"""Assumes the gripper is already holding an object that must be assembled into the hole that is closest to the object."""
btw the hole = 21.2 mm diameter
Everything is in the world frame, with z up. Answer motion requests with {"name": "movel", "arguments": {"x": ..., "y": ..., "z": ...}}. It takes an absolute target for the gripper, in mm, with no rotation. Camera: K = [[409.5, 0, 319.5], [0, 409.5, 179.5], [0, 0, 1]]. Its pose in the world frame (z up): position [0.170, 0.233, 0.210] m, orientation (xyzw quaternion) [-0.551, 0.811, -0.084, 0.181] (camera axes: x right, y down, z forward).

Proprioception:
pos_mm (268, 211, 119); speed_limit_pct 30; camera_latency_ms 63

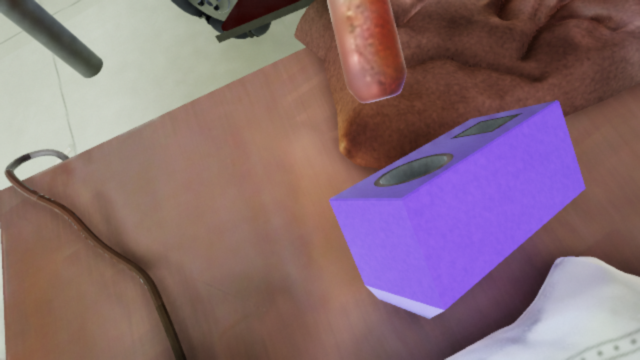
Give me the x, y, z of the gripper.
(268, 211, 119)
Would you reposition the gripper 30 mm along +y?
{"name": "movel", "arguments": {"x": 268, "y": 241, "z": 119}}
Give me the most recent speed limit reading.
30%
